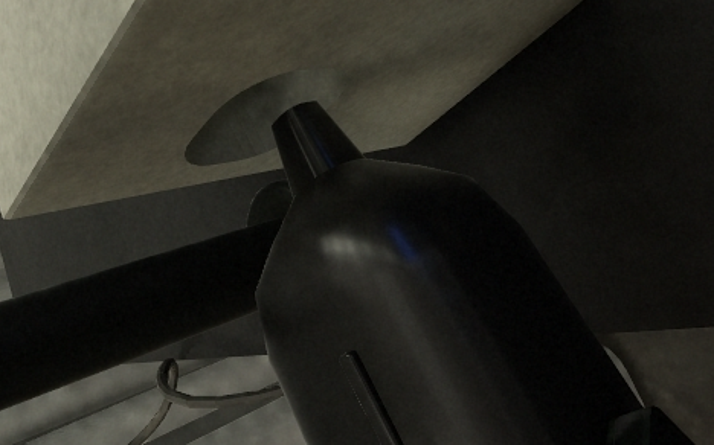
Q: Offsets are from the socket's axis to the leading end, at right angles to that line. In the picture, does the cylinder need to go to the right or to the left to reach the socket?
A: It needs to go to the left.

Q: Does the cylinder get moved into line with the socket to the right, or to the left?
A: left

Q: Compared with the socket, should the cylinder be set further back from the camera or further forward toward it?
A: Further back
